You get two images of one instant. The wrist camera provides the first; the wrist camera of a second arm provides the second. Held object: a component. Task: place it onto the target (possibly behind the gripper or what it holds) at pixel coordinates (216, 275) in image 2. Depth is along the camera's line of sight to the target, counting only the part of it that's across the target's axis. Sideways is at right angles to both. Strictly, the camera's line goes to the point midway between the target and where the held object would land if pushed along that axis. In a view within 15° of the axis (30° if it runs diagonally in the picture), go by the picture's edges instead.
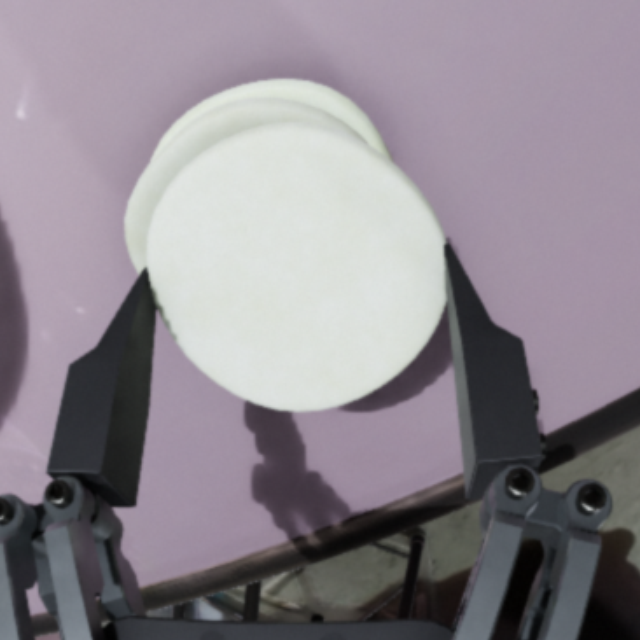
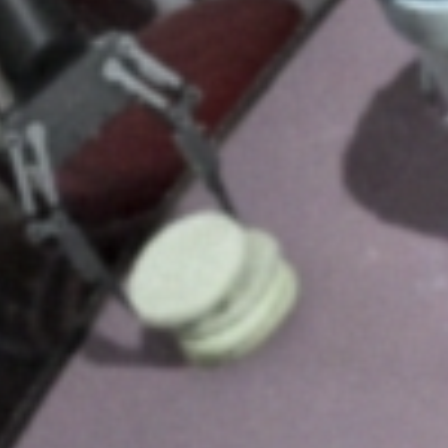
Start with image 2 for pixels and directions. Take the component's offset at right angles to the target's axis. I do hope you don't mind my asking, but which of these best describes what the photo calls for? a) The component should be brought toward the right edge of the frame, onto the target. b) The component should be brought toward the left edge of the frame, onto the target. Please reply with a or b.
a
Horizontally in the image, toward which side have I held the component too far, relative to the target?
The left.
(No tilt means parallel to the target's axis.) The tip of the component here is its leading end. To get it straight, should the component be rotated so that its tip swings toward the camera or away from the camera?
Toward the camera
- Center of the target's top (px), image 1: [256, 245]
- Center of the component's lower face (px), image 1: [297, 268]
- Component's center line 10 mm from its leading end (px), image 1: [293, 282]
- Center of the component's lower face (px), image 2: [190, 274]
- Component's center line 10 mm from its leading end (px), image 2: [182, 261]
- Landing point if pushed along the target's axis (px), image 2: [198, 286]
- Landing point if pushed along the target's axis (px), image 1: [300, 252]
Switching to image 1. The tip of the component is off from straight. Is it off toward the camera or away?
away
